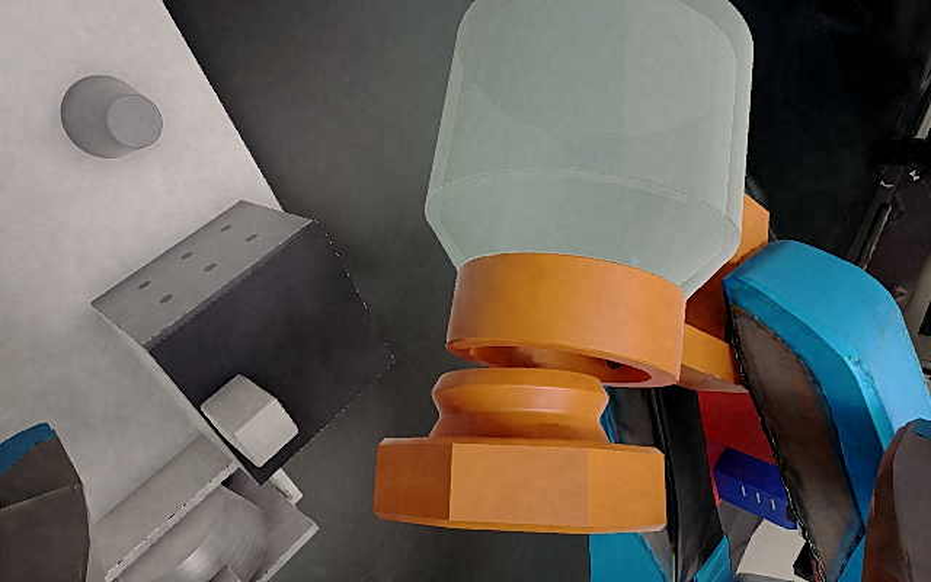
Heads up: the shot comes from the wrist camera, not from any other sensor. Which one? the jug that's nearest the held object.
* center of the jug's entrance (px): (558, 366)
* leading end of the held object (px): (519, 380)
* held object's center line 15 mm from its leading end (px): (517, 470)
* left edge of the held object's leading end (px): (436, 378)
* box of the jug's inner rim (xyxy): [469, 345, 652, 383]
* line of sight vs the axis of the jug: 82°
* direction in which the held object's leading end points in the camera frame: [0.04, -0.96, 0.27]
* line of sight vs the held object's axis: 82°
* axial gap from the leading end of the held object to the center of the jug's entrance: 3.6 mm
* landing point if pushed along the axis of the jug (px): (522, 359)

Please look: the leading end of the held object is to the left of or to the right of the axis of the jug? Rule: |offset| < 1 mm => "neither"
left

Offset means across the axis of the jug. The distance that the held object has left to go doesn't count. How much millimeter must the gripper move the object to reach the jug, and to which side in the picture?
6.3 mm to the right

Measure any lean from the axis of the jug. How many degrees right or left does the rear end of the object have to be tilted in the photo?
7° left.

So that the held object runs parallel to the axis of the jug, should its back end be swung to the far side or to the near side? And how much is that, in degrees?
1° to the far side
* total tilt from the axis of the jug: 7°
